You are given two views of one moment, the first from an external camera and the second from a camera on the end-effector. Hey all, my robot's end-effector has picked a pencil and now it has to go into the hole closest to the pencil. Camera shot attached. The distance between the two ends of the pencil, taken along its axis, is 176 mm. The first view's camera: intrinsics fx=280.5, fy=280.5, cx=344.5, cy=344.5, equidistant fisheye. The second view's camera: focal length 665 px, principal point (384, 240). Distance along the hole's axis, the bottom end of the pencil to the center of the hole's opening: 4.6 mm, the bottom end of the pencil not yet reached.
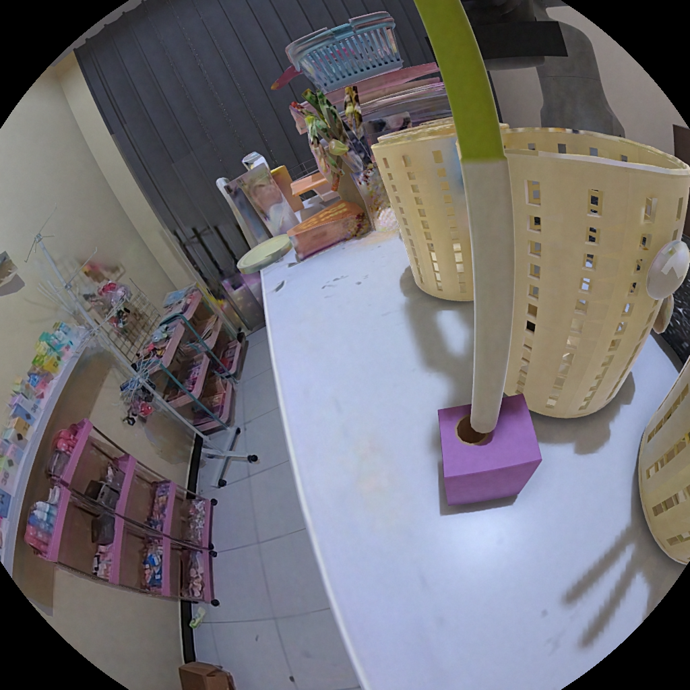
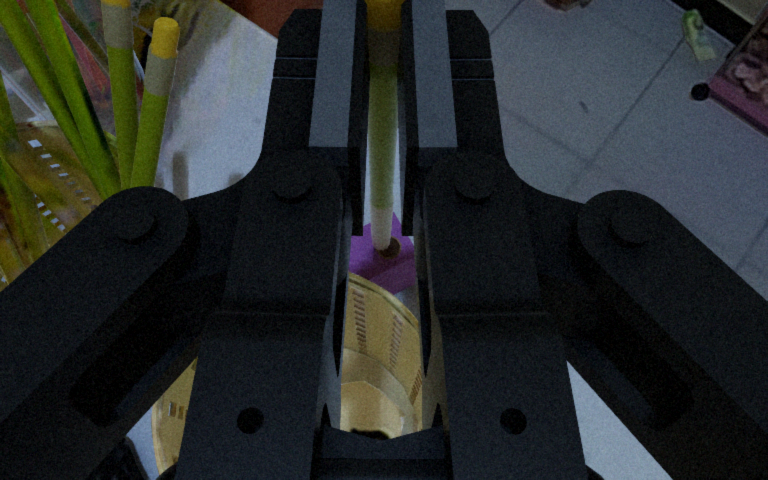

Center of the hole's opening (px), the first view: (472, 429)
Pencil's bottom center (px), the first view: (483, 425)
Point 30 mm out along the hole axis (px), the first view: (472, 362)
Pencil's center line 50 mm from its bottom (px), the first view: (492, 236)
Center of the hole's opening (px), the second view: (388, 247)
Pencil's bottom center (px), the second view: (381, 242)
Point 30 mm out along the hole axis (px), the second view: (390, 217)
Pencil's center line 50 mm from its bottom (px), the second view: (381, 209)
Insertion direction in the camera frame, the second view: [-0.01, 0.38, 0.92]
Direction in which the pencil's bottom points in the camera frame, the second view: [-0.01, 0.22, 0.98]
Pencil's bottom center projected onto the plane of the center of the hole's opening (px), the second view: (380, 246)
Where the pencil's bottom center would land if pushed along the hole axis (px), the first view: (482, 432)
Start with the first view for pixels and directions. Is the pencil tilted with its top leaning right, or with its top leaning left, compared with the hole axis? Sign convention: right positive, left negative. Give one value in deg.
2.5
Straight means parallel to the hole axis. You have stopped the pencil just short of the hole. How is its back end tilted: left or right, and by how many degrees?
Right, 2.5°
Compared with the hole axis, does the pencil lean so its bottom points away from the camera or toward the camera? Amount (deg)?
Toward, 9.2 degrees
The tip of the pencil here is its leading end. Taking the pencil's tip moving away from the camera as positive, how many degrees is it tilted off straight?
-9.2°
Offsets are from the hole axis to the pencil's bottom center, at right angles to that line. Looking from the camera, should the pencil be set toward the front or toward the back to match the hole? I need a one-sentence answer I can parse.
It should be set toward the back.
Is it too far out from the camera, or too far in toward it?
Too far in toward the camera, 1 mm.
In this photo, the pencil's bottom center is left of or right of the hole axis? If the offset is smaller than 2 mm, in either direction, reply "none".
Right
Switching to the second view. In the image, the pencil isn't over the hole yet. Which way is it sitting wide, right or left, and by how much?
Left, 3 mm
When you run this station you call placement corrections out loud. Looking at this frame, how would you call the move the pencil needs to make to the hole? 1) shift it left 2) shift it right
2
